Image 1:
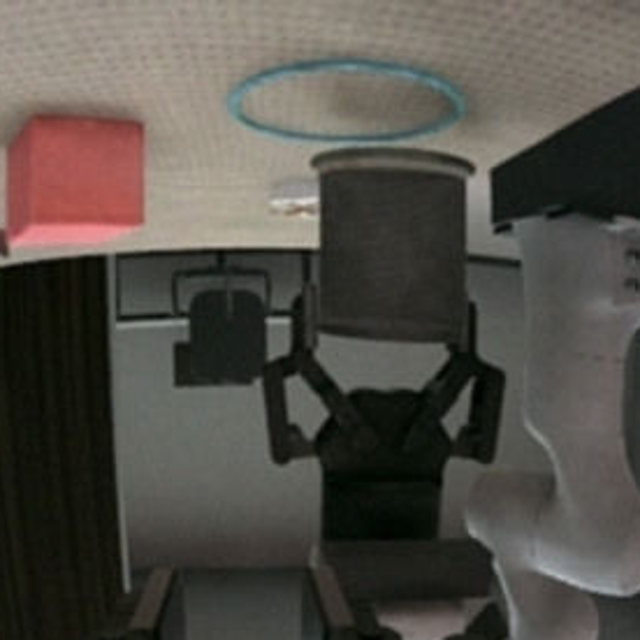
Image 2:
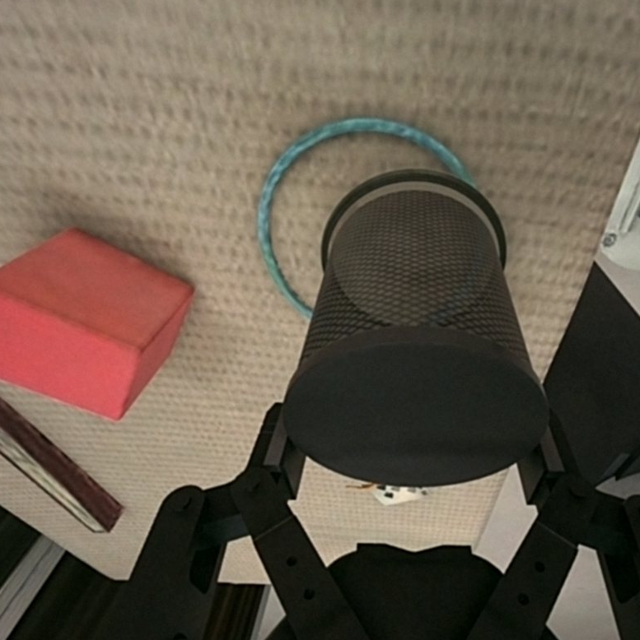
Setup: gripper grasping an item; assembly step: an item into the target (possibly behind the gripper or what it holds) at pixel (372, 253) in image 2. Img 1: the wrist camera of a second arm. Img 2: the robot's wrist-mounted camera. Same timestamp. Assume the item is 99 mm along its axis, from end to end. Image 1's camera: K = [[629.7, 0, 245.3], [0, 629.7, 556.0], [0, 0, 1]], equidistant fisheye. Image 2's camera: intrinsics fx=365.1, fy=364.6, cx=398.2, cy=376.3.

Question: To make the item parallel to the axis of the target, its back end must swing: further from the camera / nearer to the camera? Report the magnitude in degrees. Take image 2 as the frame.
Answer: 7 degrees nearer
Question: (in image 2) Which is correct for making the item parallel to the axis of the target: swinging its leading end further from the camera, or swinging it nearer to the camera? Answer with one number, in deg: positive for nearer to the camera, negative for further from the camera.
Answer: -7
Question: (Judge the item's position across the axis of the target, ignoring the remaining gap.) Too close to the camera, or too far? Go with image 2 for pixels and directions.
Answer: Too close.
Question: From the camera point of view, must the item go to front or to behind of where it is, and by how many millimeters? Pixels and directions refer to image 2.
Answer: To behind, 11.5 mm
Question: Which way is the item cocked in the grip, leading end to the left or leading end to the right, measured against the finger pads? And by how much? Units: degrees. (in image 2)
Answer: 0 degrees
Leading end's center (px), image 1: [392, 160]
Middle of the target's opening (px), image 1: [346, 111]
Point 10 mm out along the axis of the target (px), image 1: [346, 127]
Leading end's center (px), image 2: [412, 263]
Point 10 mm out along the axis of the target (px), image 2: [370, 260]
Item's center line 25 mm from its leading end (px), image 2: [412, 294]
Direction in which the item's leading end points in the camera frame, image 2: [0.03, -0.76, 0.64]
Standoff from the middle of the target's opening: 31.8 mm
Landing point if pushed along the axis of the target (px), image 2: [412, 238]
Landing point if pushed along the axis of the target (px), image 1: [390, 109]
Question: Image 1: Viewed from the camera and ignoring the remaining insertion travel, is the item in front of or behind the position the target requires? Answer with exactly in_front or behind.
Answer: in_front
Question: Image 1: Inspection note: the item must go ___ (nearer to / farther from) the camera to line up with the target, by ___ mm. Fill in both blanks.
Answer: Farther from, 4.6 mm
